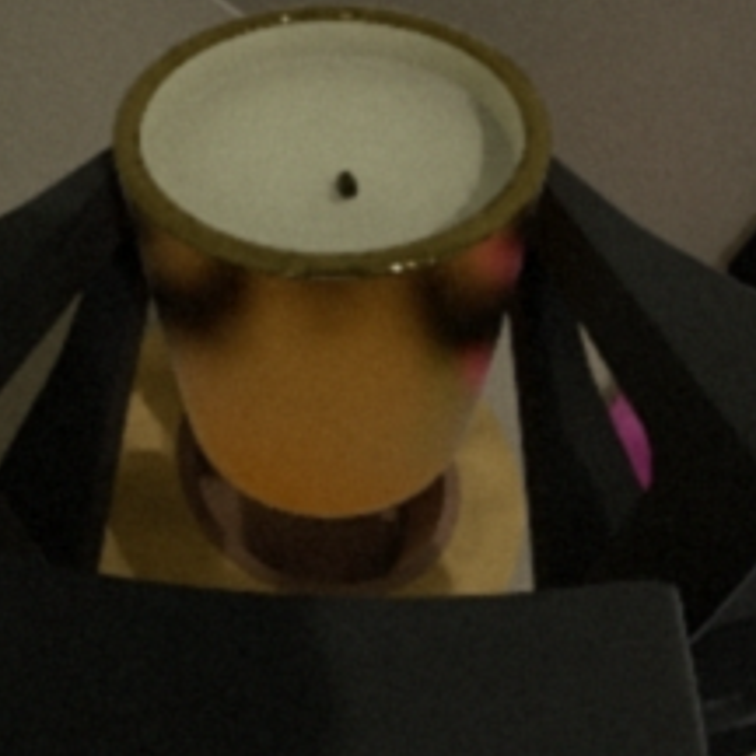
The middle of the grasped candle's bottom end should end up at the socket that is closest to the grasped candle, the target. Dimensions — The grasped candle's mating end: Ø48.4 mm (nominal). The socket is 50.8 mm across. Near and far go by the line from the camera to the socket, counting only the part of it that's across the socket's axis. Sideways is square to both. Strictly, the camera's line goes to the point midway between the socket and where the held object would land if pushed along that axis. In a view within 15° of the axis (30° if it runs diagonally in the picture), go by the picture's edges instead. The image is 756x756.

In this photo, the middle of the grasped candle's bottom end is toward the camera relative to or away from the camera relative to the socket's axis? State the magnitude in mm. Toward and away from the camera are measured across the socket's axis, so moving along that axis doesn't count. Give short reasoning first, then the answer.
Leading end at (331, 400), socket at (325, 465)
Gap along the axis ≈ 24.5 mm
Pushed straight in, it lands at (285, 459)
Its miss has a component of 18.7 px toward the camera
Scale that way ≈ 4.29 px/mm
Offset = 18.7 / 4.29 = 4.4 mm
Final answer: 4.4 mm toward
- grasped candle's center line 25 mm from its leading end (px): (331, 310)
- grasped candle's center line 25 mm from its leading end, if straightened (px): (390, 319)
